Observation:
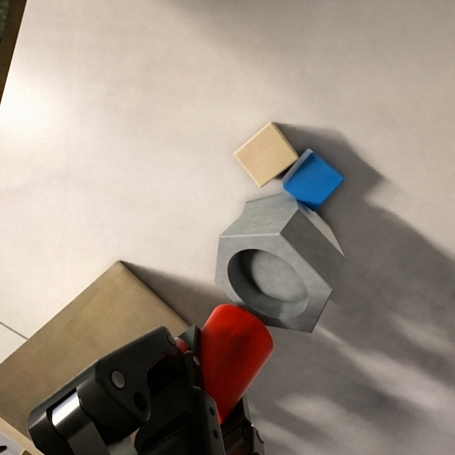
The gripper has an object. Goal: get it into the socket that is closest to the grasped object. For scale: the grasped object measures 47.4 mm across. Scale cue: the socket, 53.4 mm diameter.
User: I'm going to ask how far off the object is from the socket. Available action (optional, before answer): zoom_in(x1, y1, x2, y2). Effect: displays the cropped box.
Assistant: zoom_in(140, 210, 360, 430)
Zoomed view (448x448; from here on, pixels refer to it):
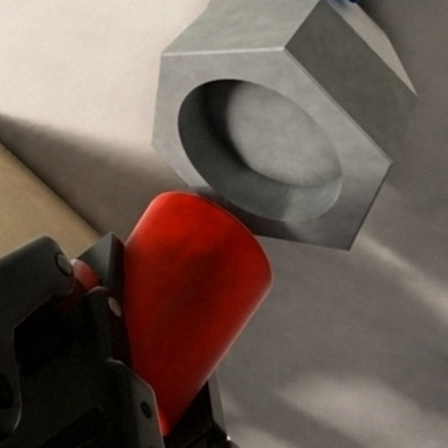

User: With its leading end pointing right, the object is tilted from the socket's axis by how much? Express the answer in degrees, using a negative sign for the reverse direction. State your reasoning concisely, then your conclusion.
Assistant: Leading end at (209, 243)
30 mm back along its center line: (160, 318)
If it were straight, that would be at (163, 317)
The difference has a component of 2.3 px left
At about 3.43 px/mm, that's 2.3 / 3.43 = 0.7 mm
Its back end leans asin(0.7 / 30) = 1° that way, so its leading end points right
Final answer: 1

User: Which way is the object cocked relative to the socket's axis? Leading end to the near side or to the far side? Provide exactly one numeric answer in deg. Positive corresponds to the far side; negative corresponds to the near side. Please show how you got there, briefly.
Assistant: Leading end at (209, 243)
30 mm back along its center line: (160, 318)
If it were straight, that would be at (163, 317)
The difference has a component of 2.3 px to the far side
At about 1.48 px/mm, that's 2.3 / 1.48 = 1.6 mm
Its back end leans asin(1.6 / 30) = 3° that way, so its leading end points to the near side
Final answer: -3

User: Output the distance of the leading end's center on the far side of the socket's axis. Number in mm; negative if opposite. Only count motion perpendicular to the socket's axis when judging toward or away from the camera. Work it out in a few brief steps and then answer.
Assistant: Leading end at (209, 243), socket at (254, 153)
Gap along the axis ≈ 8.4 mm
Pushed straight in, it lands at (221, 225)
Its miss has a component of 77.4 px to the far side
Scale that way ≈ 1.89 px/mm
Offset = 77.4 / 1.89 = 41.0 mm
Final answer: 41.0
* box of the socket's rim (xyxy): [177, 78, 341, 221]
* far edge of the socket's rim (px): (225, 198)
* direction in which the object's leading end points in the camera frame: [0.54, -0.51, 0.67]
